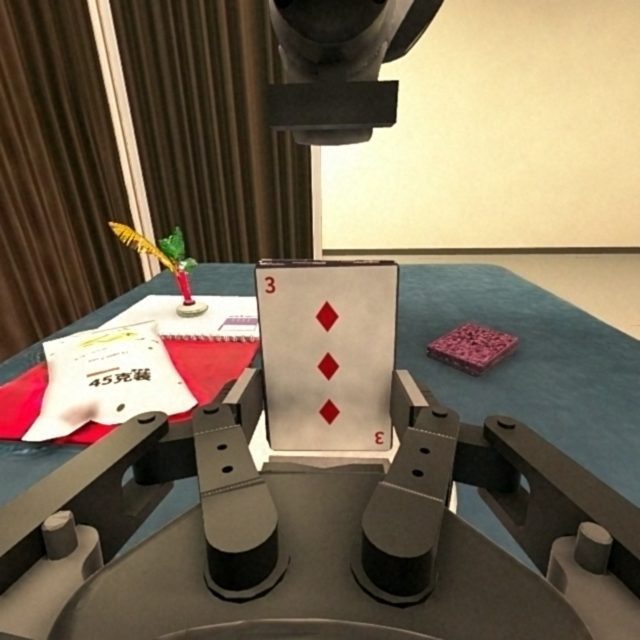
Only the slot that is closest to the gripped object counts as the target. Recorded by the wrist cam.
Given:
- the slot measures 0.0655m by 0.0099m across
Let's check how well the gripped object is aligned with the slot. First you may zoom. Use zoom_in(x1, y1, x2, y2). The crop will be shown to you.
zoom_in(140, 220, 520, 600)
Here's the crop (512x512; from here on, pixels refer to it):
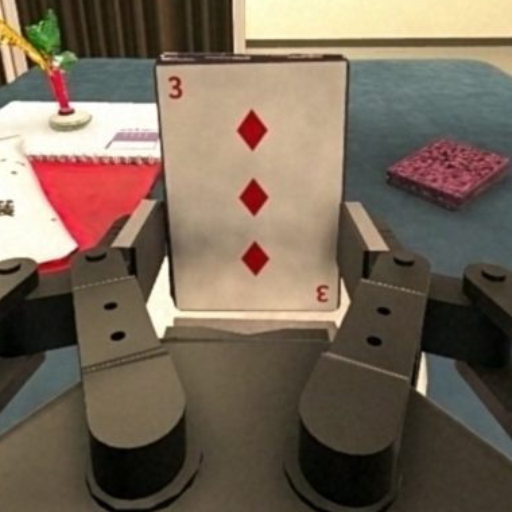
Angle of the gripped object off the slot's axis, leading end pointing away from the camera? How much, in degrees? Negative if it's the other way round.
-6
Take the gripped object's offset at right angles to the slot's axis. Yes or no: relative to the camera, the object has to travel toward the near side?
No
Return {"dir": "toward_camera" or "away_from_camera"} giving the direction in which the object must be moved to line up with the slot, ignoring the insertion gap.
{"dir": "away_from_camera"}
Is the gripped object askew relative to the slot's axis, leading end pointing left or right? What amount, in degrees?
0°
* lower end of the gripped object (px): [254, 306]
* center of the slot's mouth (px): [255, 328]
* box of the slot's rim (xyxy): [173, 316, 343, 341]
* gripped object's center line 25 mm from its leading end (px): [253, 246]
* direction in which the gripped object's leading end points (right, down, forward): [0.02, 0.96, 0.29]
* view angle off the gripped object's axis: 52°
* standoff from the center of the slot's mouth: 14.3 mm
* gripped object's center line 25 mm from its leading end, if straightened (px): [253, 250]
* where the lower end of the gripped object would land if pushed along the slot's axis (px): [254, 336]
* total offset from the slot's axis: 3.6 mm
